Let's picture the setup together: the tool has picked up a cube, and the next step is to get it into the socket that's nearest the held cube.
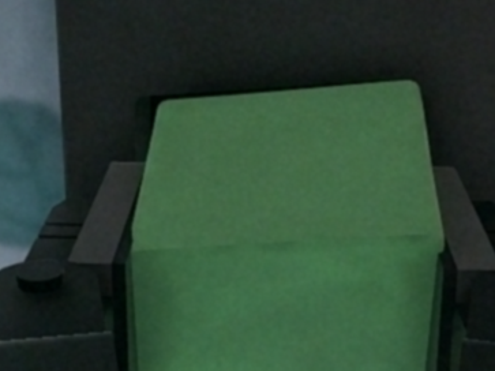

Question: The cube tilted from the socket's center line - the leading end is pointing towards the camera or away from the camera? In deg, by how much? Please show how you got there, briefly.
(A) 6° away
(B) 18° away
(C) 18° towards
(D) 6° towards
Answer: If it were straight, the cube would be seen about 26° from end-on
It's seen about 32° from end-on
Its tail end leans 32 - 26 = 6° away from the camera, so its leading end points towards the camera
Answer: D
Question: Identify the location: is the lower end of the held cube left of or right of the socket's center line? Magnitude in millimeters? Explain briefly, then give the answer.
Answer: Leading end at (286, 189), socket at (260, 195)
Gap along the axis ≈ 3.1 mm
Pushed straight in, it lands at (286, 180)
Its miss has a component of 26.1 px right
Scale that way ≈ 6.45 px/mm
Offset = 26.1 / 6.45 = 4.0 mm
Answer: Right, 4.0 mm
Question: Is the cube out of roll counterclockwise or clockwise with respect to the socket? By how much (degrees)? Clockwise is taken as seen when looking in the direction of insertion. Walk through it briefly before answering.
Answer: Across its leading end, its midline runs from (162, 188) to (411, 189)
Matched to the socket, that would run from (162, 185) to (410, 192)
So it's rolled about 1° counterclockwise
Answer: Counterclockwise, 1°
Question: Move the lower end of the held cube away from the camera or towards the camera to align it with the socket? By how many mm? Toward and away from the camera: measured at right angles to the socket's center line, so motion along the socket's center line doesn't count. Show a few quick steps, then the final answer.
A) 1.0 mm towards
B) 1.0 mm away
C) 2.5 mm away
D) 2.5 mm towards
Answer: Leading end at (286, 189), socket at (260, 195)
Gap along the axis ≈ 3.1 mm
Pushed straight in, it lands at (286, 180)
Its miss has a component of 14.3 px towards the camera
Scale that way ≈ 5.8 px/mm
Offset = 14.3 / 5.8 = 2.5 mm
Answer: C
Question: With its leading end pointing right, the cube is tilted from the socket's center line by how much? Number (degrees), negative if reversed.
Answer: 1
